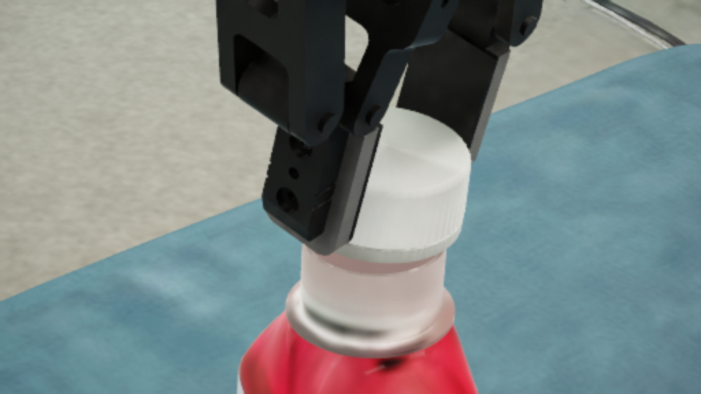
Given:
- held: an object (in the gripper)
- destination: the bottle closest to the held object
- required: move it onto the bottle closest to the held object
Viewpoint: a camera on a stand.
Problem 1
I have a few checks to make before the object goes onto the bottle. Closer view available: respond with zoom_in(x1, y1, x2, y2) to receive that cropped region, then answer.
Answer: zoom_in(210, 70, 510, 370)
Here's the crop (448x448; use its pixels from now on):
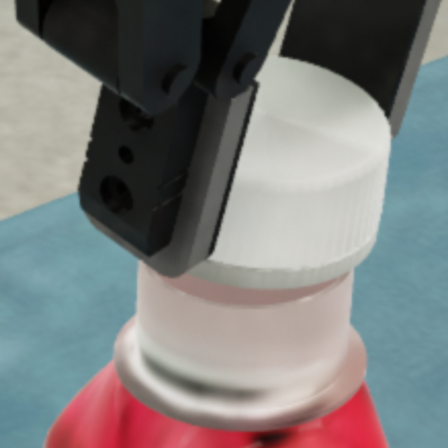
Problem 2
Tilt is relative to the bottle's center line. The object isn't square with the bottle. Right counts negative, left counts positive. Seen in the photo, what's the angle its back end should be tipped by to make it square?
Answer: 4°
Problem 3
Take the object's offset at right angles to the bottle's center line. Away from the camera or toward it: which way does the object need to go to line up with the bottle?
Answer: toward
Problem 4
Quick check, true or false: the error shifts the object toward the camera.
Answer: False
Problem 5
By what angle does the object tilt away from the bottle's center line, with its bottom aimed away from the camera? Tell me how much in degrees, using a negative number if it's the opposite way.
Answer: 2
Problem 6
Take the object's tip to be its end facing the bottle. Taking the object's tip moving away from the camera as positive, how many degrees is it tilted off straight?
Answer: 2°
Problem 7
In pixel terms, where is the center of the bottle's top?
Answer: [247, 249]
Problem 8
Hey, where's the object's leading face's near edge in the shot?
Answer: [246, 291]
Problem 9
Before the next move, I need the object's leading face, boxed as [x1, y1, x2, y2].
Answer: [122, 148, 376, 290]
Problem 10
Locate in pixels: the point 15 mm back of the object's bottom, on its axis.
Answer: [259, 138]
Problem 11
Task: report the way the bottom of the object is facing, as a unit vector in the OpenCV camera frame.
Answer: [-0.10, 0.83, 0.55]
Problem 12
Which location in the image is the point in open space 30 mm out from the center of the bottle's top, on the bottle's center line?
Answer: [254, 86]
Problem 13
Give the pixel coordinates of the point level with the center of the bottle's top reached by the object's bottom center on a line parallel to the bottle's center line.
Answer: [248, 235]
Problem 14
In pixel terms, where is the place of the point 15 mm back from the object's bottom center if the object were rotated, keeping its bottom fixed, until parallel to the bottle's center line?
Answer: [253, 136]
